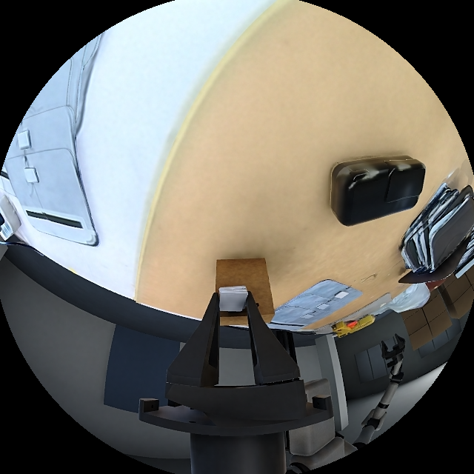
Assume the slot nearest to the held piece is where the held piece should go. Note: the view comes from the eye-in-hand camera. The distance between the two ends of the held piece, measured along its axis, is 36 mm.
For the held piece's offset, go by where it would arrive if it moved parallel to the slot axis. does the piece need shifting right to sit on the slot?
yes
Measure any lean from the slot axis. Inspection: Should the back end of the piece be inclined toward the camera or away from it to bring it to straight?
The back end should be inclined 3° toward the camera.
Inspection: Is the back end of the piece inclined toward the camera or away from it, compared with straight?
The back end is inclined 3° away from the camera.
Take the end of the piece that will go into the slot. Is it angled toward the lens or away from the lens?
Toward the lens
